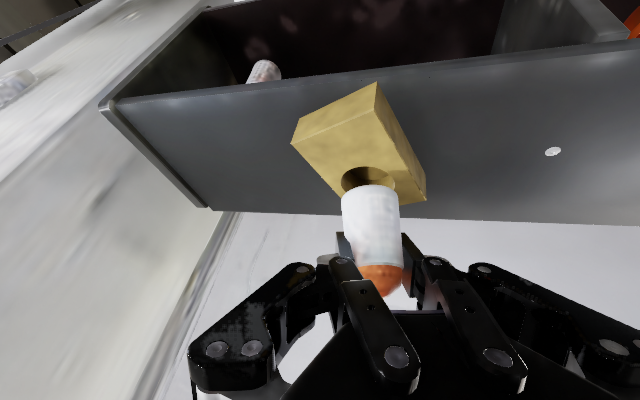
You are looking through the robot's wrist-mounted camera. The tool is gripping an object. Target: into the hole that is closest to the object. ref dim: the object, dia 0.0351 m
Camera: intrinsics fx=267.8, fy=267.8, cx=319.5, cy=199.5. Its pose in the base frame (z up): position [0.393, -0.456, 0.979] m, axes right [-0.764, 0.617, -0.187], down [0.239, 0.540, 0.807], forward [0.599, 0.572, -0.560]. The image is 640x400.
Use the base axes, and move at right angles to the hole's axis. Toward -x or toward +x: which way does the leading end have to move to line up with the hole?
+x
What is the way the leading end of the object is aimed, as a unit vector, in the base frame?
[0.06, -0.21, -0.98]
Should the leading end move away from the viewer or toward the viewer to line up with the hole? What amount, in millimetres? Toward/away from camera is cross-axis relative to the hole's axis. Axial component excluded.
Away, 6.7 mm
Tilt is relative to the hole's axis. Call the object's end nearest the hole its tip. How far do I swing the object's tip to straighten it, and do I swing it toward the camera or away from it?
8.0°, away from the camera
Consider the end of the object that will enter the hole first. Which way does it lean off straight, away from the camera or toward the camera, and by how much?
Toward the camera, 8.0°
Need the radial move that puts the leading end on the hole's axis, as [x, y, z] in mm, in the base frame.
[5.4, 4.5, 0.0]
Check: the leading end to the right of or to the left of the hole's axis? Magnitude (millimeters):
Right, 1.9 mm
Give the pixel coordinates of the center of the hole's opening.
[367, 184]
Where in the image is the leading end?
[368, 197]
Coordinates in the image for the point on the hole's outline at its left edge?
[340, 182]
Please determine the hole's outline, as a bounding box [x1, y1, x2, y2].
[340, 166, 394, 200]
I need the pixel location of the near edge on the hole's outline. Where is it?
[368, 166]
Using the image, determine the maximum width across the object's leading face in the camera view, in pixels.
55 px
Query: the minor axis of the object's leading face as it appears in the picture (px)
26 px
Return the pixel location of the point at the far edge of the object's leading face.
[366, 209]
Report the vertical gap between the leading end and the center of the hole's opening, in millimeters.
15.4 mm
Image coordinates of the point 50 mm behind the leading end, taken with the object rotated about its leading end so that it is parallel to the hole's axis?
[360, 273]
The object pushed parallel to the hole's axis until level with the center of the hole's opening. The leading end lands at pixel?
[370, 178]
